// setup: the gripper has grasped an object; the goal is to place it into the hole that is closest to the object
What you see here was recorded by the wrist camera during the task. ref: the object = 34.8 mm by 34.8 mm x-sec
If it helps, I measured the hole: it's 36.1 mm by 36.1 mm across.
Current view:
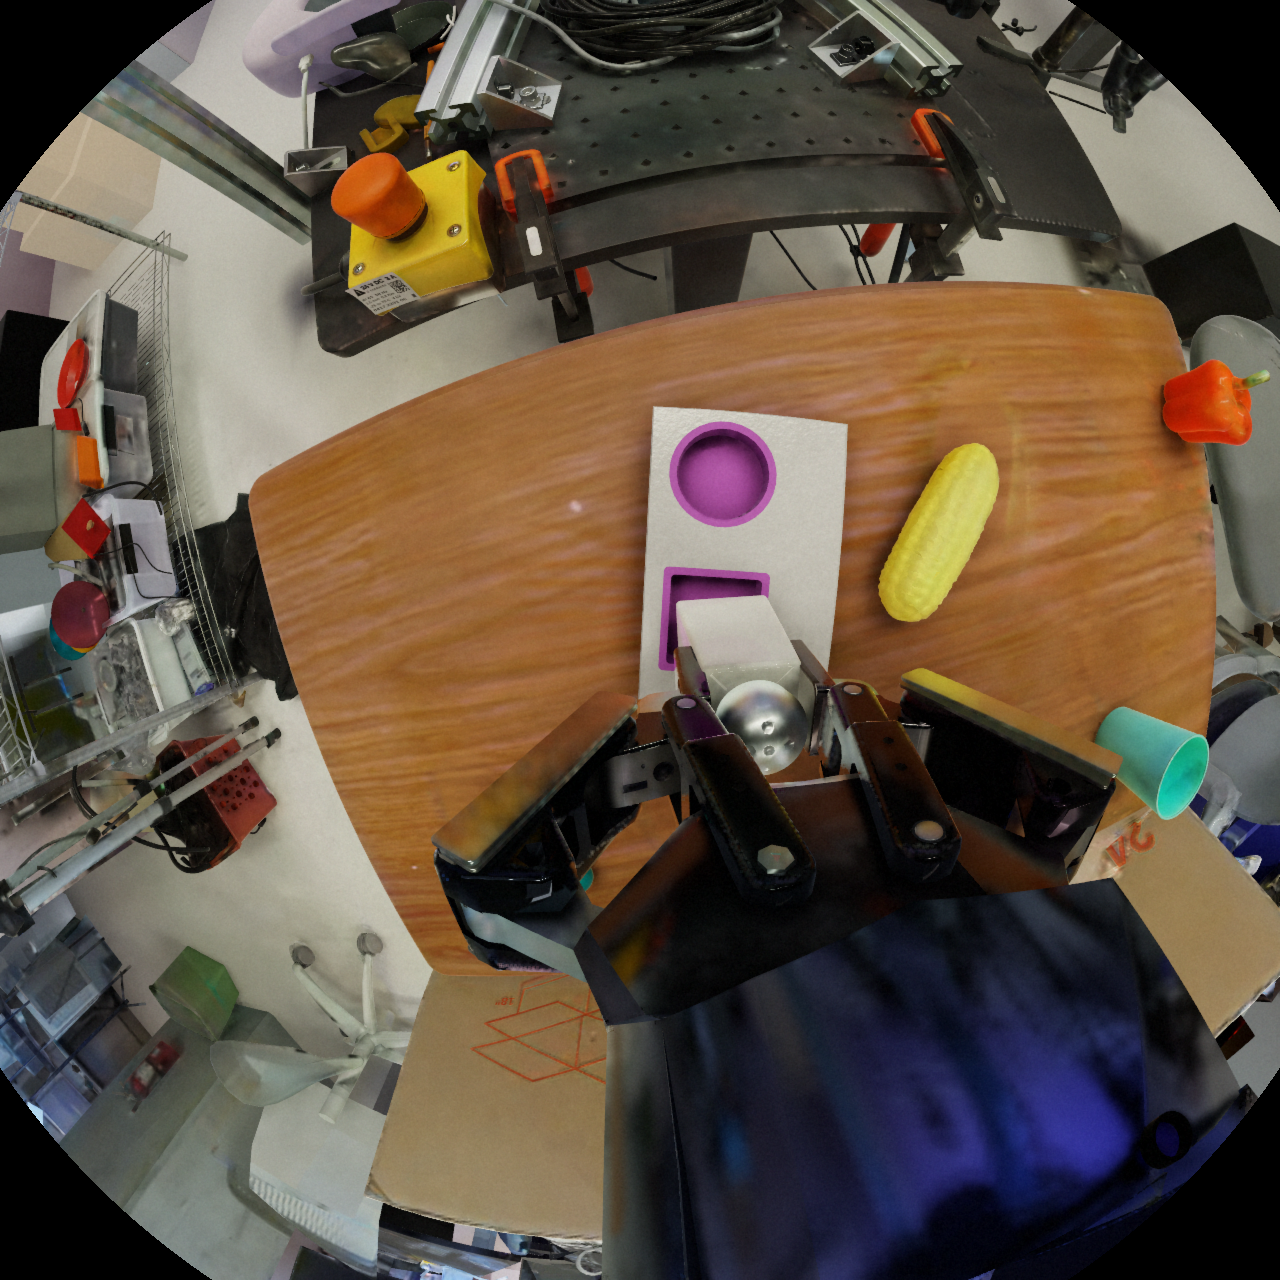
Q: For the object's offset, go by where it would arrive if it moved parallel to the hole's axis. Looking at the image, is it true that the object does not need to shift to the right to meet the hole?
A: Yes
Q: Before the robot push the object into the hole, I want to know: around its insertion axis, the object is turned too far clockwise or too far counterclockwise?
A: Too far counterclockwise
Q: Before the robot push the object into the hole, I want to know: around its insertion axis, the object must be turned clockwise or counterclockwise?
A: Clockwise
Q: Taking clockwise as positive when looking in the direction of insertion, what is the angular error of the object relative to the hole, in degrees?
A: -7°
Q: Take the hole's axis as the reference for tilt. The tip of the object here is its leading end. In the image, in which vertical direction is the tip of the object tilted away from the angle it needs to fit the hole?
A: Up
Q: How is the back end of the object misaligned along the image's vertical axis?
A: Tilted down
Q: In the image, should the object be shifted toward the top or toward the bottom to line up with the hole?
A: Toward the top
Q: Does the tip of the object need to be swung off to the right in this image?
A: Yes.
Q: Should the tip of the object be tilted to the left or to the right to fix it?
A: The tip should be tilted to the right.
